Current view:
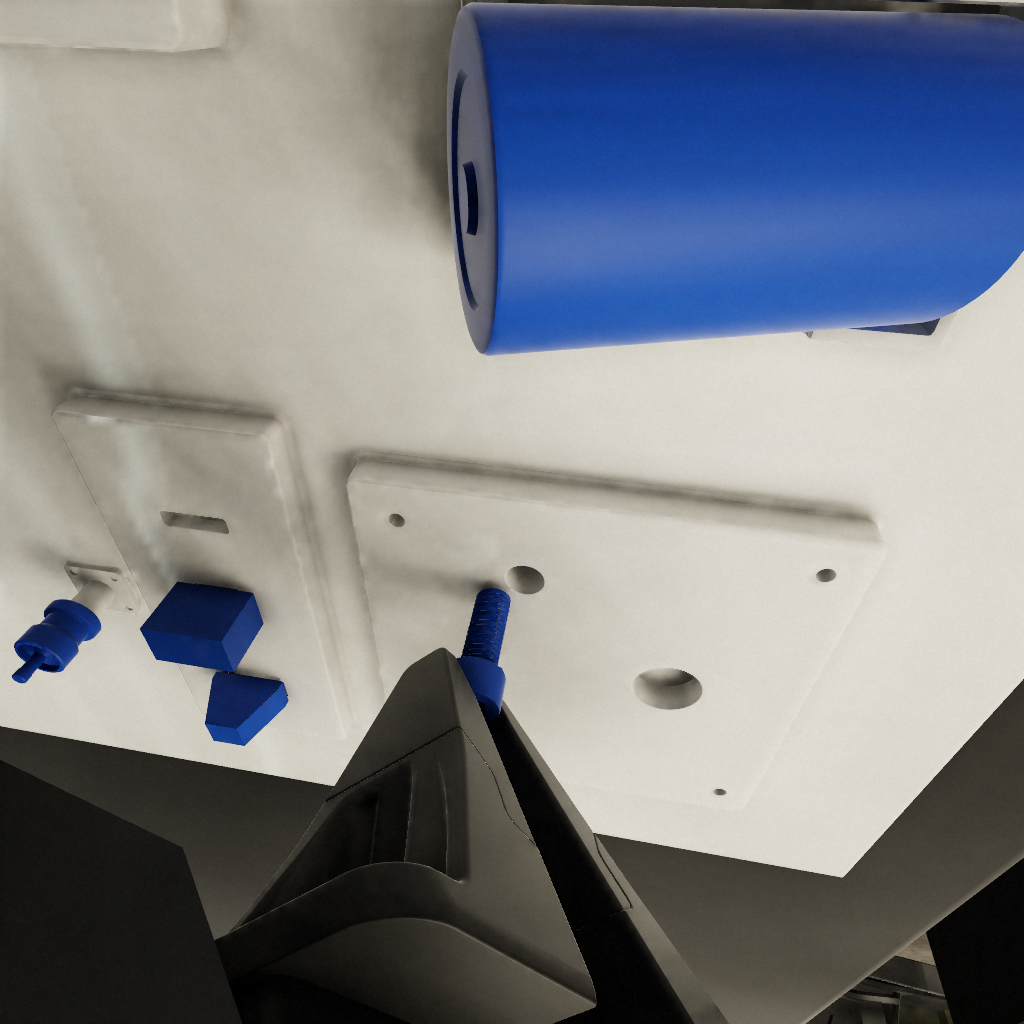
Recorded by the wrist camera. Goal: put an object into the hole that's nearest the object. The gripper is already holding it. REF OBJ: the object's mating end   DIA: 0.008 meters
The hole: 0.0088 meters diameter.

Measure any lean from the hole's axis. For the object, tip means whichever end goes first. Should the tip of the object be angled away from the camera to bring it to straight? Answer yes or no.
yes
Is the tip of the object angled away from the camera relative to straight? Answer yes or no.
no
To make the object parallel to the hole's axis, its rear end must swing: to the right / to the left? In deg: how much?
left, 1°
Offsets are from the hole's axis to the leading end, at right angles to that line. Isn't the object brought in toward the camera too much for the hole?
No
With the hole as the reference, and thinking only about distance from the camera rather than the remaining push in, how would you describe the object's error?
Further from the camera than the target
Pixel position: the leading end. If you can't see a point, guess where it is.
x=493, y=599
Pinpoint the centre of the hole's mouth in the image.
x=524, y=580
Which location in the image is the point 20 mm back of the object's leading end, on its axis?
x=476, y=672
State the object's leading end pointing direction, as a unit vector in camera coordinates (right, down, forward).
[0.16, -0.67, 0.73]
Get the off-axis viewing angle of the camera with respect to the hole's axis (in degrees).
46°
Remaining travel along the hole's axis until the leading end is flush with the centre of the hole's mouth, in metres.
0.0016 m
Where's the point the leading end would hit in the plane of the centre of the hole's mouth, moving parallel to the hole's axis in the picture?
x=495, y=594
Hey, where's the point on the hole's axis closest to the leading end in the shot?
x=523, y=585
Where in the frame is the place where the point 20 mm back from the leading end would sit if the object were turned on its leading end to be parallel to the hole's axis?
x=476, y=669
